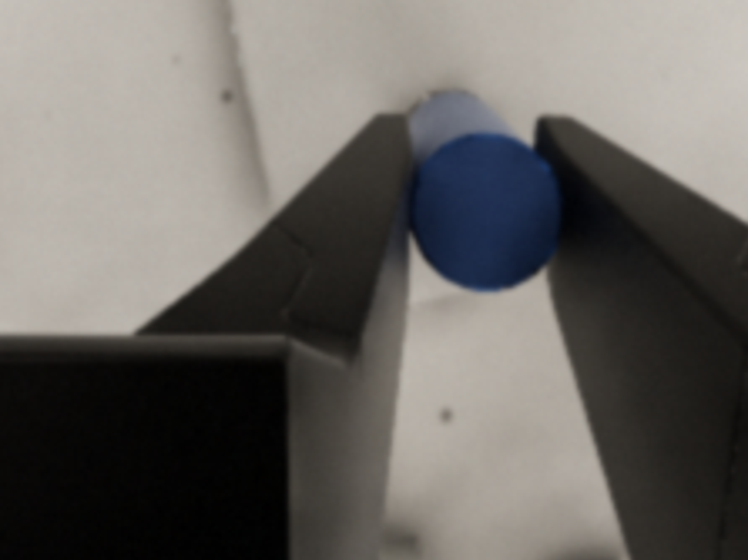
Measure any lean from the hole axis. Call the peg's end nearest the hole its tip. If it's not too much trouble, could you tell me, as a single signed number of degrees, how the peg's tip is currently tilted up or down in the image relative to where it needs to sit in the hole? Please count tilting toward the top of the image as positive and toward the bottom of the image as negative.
+5°
